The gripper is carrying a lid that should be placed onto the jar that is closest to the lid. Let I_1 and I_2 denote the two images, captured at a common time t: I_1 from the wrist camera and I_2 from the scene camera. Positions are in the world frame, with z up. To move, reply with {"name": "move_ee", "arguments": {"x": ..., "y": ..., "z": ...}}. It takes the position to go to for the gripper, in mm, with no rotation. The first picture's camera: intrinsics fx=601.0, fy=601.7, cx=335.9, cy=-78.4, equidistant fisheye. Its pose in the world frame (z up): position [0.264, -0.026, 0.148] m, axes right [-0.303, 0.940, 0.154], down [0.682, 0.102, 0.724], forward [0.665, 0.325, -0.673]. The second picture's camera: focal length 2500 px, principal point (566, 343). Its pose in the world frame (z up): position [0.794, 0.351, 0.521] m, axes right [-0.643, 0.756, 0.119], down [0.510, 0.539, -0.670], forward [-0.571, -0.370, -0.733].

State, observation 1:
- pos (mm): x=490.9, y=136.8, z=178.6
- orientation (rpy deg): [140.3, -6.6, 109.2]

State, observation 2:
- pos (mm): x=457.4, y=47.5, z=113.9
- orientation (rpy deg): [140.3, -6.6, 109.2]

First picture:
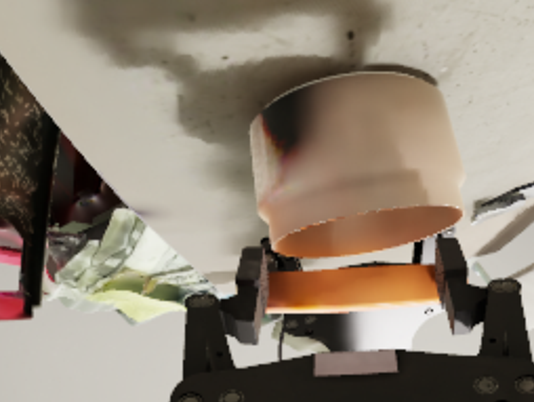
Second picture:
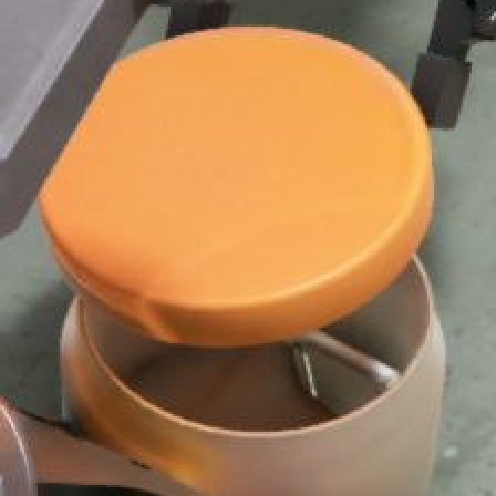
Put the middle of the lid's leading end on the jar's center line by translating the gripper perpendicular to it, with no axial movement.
{"name": "move_ee", "arguments": {"x": 465.0, "y": 61.6, "z": 113.9}}
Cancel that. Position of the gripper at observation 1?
x=490.9, y=136.8, z=178.6
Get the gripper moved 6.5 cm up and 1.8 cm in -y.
{"name": "move_ee", "arguments": {"x": 457.4, "y": 29.5, "z": 178.9}}
